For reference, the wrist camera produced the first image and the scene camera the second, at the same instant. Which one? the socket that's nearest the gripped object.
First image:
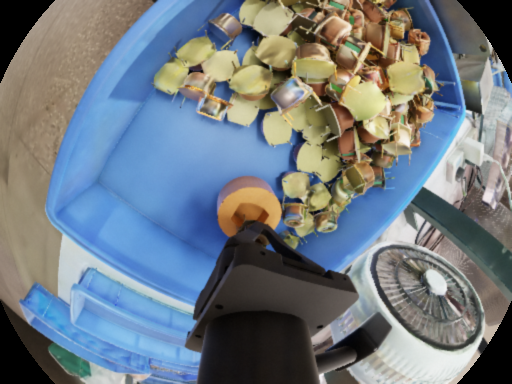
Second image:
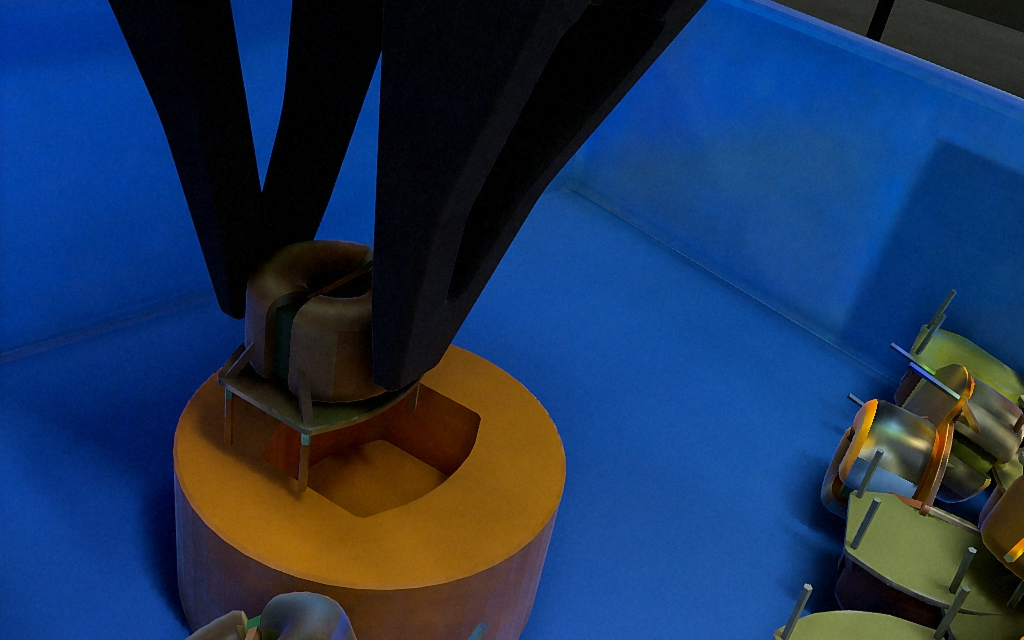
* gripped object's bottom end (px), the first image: (252, 225)
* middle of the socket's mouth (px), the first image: (250, 217)
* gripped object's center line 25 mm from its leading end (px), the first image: (256, 240)
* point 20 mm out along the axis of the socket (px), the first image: (253, 229)
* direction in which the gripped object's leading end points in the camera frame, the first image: [-0.16, -0.43, 0.89]
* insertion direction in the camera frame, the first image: [-0.17, -0.44, 0.88]
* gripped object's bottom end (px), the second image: (324, 425)
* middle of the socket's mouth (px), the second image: (377, 435)
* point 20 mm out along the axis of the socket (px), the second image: (388, 339)
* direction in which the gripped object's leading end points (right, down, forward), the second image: [-0.17, 0.84, 0.52]
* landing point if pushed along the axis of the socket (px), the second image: (323, 434)
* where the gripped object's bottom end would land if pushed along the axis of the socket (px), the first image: (252, 224)
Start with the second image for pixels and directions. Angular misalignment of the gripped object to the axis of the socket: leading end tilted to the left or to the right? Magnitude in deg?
left, 1 degree
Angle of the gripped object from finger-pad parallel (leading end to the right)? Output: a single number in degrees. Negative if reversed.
0
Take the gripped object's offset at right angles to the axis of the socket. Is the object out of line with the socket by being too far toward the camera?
Yes
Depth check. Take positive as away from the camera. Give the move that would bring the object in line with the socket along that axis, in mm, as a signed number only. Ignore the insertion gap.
+1
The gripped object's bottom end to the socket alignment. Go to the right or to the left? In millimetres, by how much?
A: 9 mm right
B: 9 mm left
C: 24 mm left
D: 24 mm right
A
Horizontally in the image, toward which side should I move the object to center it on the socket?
The right.
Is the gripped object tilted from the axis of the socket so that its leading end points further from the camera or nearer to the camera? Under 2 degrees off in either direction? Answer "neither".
neither
